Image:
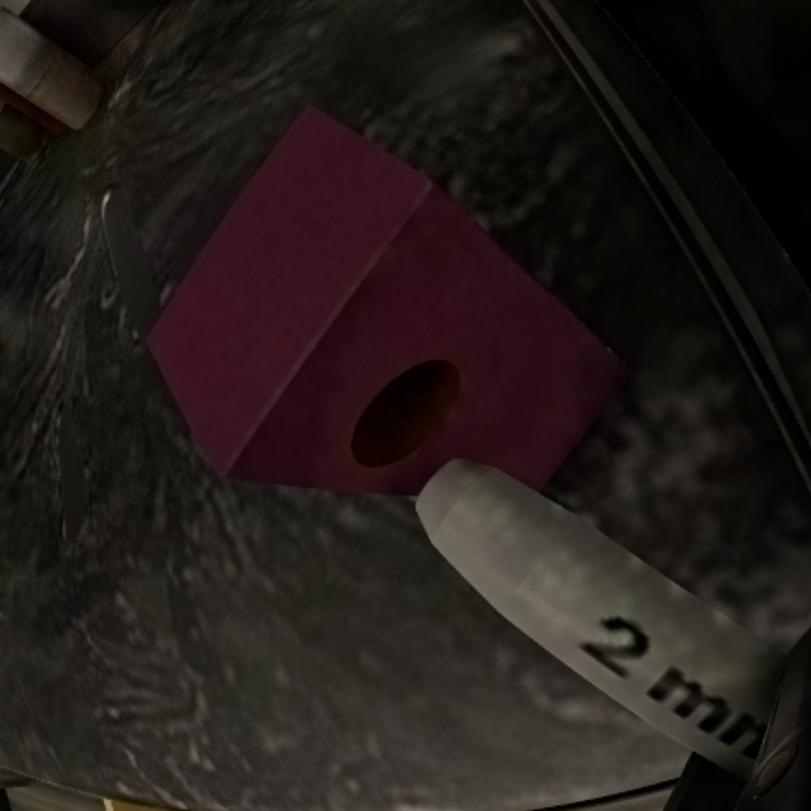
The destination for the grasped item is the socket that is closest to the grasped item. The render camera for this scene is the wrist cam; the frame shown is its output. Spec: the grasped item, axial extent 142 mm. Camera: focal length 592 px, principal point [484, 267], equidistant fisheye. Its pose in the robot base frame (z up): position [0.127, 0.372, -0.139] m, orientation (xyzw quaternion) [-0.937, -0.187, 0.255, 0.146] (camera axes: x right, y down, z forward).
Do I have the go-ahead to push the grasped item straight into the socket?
No. Tilt the grasped item's tail end 6.1° to the left and 7.2° toward the viewer, pivoting on its leading end. Move the grasped item 4 mm to the right and 6 mm toward the viewer. Then push it straight in.

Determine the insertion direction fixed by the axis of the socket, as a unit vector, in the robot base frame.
[-0.97, 0.24, 0.00]

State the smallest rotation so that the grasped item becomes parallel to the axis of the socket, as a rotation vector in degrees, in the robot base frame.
[-2, -8, -4]

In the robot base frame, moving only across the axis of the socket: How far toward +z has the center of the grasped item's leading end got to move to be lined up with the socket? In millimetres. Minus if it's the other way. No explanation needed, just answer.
4
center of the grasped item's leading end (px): [436, 483]
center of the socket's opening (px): [408, 416]
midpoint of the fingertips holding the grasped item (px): [806, 721]
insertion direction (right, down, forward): [-0.67, -0.48, 0.56]
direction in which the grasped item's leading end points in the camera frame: [-0.77, -0.48, 0.42]
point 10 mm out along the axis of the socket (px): [449, 457]
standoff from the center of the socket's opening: 9 mm
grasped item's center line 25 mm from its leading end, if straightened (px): [551, 594]
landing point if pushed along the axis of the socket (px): [401, 447]
